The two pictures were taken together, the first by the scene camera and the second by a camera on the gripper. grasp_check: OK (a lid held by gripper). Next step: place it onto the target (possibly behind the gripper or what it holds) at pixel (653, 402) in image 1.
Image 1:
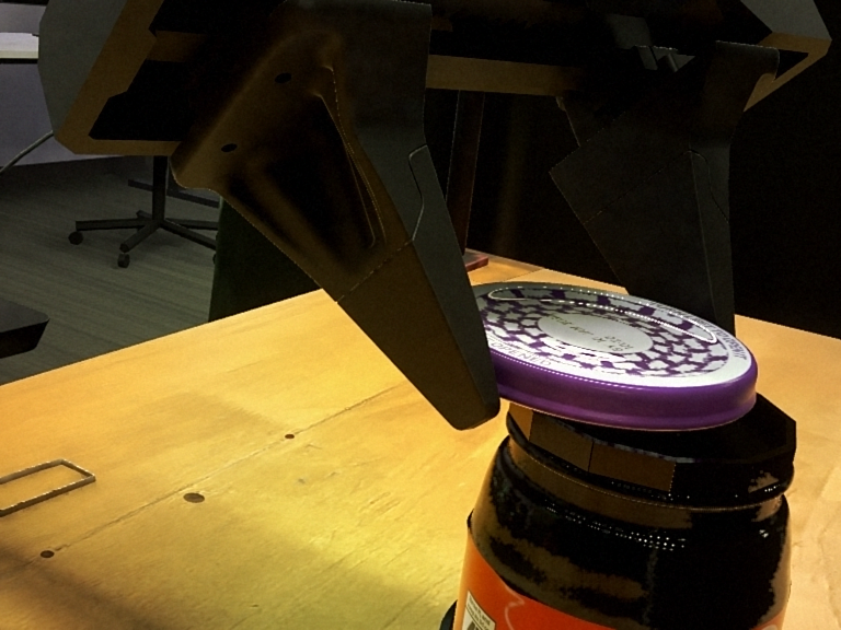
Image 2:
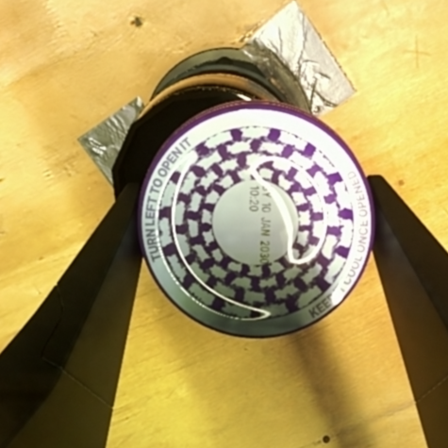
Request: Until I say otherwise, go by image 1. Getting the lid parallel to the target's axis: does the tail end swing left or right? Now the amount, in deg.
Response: 1° left
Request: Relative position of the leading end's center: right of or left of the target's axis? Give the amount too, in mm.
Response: 14.6 mm left
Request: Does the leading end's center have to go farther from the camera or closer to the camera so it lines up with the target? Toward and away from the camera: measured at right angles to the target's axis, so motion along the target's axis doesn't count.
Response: Farther
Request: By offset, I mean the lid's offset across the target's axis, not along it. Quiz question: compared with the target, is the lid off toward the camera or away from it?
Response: Toward it
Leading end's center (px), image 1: [589, 362]
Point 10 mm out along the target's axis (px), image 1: [662, 358]
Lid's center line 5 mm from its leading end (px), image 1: [593, 340]
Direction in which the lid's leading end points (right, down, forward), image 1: [-0.13, 0.94, 0.30]
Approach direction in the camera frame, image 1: [-0.11, 0.95, 0.29]
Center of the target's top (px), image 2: [206, 185]
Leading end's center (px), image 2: [254, 215]
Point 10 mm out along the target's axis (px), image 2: [203, 194]
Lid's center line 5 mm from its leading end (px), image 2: [255, 220]
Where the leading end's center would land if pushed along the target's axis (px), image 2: [254, 205]
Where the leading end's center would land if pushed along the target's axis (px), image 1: [582, 400]
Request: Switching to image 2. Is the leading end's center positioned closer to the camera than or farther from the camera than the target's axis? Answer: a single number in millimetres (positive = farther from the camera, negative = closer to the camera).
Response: +4.6
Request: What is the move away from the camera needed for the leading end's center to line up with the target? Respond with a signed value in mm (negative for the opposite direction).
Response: -4.6
